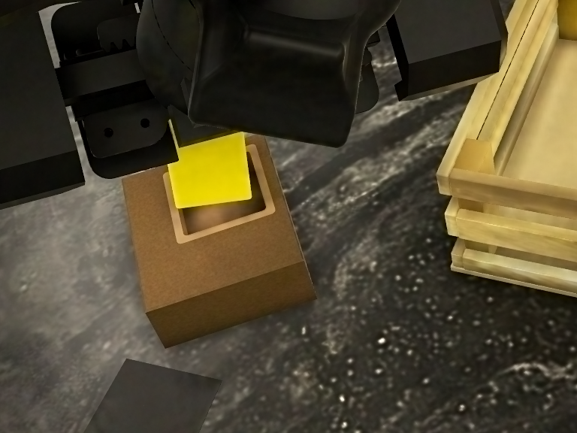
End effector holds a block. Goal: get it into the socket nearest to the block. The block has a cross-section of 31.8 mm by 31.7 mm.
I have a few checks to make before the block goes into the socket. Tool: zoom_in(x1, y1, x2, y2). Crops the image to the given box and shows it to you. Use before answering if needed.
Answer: zoom_in(140, 90, 310, 260)
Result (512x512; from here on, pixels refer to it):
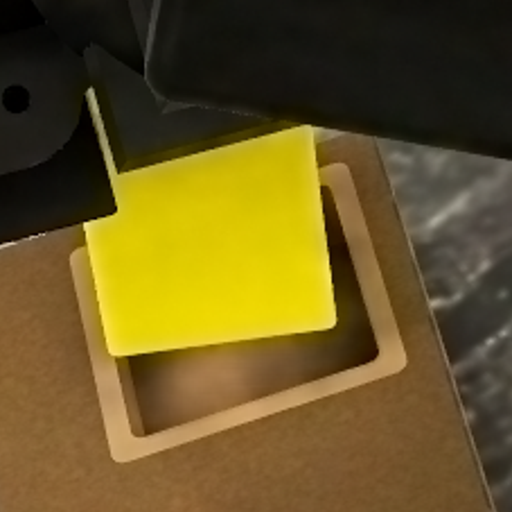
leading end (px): (216, 269)
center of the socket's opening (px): (233, 308)
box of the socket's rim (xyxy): [92, 182, 381, 440]
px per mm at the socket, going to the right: 7.0
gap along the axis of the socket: 6 mm
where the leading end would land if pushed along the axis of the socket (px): (228, 299)
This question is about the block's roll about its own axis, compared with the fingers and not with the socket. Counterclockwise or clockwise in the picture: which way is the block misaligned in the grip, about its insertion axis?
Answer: clockwise
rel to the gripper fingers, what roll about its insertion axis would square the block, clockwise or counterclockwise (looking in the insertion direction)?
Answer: counterclockwise
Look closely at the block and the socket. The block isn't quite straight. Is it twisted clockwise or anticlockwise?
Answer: clockwise
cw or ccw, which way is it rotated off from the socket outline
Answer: cw
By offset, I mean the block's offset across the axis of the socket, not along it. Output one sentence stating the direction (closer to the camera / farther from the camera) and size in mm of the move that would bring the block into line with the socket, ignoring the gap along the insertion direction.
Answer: Move it 2 mm closer to the camera.
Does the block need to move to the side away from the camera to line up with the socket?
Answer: No
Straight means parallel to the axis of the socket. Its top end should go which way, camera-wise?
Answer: Toward the camera.
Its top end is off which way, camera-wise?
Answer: Away from the camera.
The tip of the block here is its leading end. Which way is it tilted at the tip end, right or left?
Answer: left
